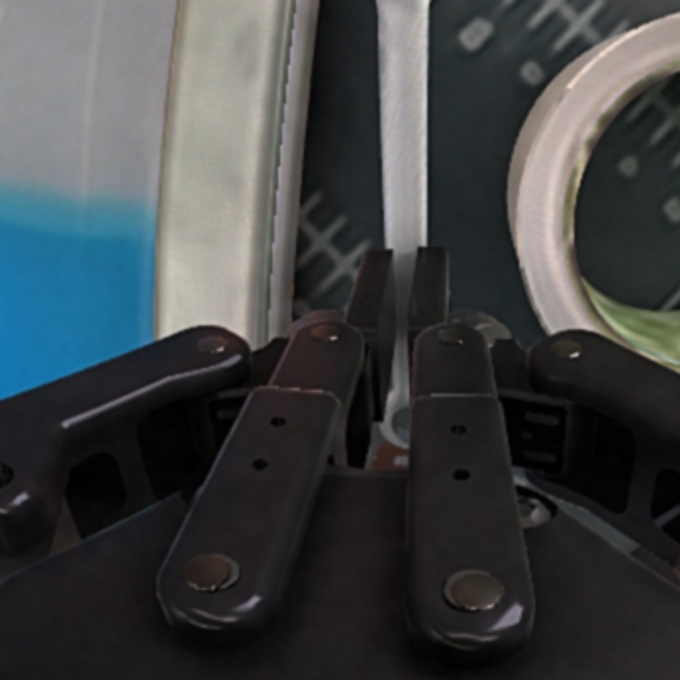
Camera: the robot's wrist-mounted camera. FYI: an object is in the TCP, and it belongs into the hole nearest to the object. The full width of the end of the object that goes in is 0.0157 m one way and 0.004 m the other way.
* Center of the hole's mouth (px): (428,461)
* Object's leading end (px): (411,444)
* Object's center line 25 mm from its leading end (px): (408,362)
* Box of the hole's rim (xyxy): [397, 456, 460, 465]
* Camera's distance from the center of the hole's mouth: 20.6 cm
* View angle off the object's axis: 53 degrees
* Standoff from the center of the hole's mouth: 11 mm
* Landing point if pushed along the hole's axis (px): (413,480)
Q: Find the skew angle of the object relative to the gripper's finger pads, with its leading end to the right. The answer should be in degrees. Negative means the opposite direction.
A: 0
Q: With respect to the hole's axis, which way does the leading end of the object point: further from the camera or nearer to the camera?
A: Further
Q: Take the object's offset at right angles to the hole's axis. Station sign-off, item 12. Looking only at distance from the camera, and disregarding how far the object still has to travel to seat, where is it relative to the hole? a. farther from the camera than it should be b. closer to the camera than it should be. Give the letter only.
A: b
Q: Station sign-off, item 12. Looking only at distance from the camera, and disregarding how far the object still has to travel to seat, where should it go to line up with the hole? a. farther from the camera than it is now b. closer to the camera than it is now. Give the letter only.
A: a
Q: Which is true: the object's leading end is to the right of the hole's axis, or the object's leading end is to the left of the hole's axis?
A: Left
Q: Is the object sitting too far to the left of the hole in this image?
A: Yes
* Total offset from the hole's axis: 11 mm
